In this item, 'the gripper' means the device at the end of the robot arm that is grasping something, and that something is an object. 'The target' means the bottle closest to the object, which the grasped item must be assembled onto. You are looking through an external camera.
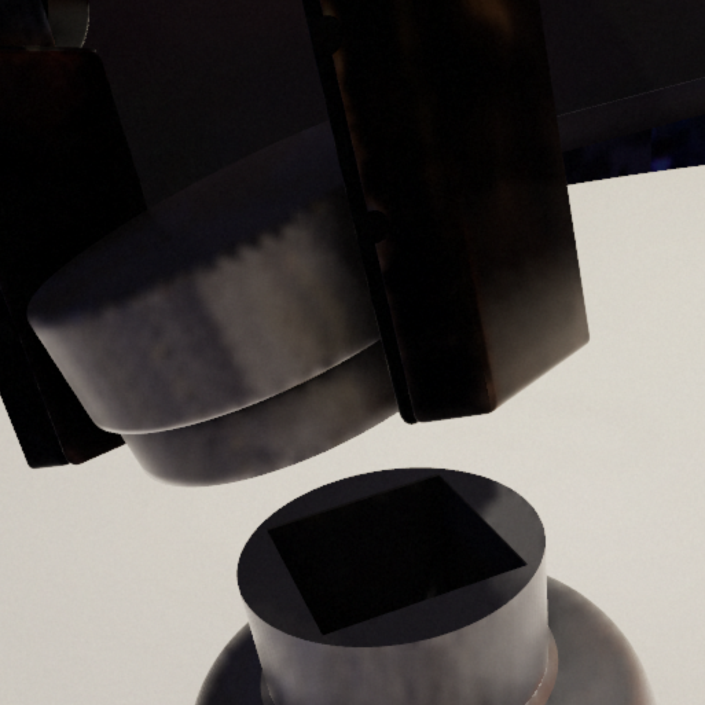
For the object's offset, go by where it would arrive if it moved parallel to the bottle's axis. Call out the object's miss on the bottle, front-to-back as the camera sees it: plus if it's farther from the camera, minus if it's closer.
+4.9 mm
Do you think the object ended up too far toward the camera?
No
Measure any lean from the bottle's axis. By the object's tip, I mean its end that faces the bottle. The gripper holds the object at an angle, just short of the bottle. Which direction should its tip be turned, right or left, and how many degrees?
Left, 14 degrees
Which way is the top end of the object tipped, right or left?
It's tipped left.
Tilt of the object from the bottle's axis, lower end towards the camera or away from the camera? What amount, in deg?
Towards, 1°
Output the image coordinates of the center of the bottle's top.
(387, 545)
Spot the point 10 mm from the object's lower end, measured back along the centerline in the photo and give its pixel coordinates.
(260, 275)
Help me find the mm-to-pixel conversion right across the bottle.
9.7
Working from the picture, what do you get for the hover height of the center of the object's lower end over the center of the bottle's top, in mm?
18.0 mm
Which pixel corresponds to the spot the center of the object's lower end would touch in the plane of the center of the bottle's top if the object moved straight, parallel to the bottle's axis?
(336, 528)
